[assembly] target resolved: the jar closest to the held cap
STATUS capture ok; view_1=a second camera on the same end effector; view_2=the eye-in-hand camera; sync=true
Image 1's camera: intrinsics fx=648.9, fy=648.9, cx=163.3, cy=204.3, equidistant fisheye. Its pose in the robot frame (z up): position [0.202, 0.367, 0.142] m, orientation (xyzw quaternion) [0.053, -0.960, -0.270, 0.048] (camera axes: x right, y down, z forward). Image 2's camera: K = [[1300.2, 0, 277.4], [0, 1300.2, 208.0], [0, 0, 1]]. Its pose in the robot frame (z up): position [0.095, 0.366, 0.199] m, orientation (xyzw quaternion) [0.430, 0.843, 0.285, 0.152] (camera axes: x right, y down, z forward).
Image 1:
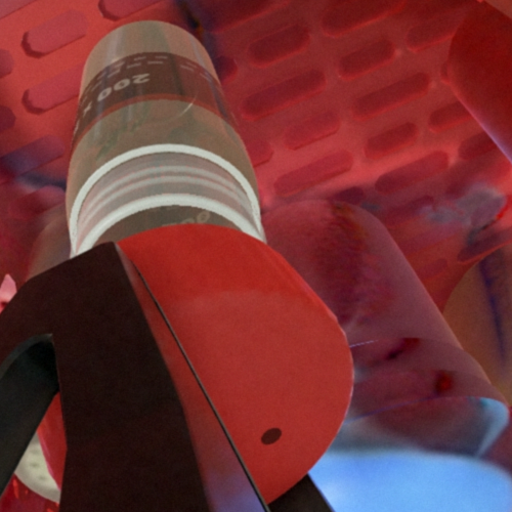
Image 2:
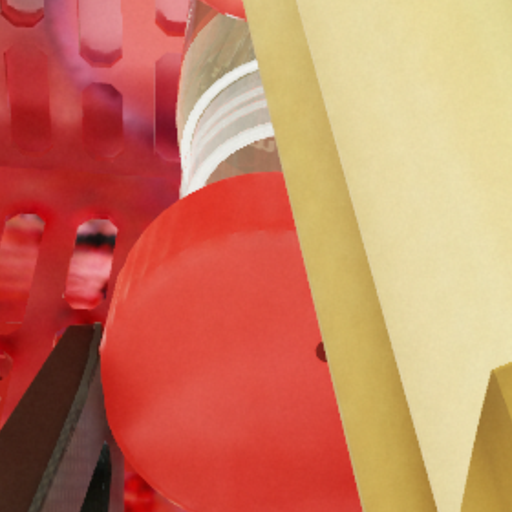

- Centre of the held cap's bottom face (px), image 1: (173,358)
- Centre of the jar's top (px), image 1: (171,282)
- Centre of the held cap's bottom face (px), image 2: (277,325)
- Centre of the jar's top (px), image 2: (303,223)
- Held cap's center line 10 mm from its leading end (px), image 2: (275,363)
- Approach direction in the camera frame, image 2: [0.01, -0.61, 0.79]
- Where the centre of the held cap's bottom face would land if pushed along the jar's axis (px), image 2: (279,221)
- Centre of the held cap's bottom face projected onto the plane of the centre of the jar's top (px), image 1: (163,267)
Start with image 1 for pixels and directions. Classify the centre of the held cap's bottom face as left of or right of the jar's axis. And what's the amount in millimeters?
1 mm left
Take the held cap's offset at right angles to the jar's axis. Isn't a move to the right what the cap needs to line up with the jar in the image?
Yes
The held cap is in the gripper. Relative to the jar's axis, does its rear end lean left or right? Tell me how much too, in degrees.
14° right
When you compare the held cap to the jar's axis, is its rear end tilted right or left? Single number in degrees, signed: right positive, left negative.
14
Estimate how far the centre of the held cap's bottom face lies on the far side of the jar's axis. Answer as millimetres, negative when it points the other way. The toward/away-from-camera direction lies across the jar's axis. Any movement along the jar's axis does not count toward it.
-3
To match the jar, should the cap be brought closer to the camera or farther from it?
Farther
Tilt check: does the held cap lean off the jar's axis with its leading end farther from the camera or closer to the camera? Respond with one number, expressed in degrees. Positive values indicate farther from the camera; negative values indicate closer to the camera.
7
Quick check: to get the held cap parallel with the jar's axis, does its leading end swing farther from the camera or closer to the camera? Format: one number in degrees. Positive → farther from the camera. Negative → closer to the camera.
-7
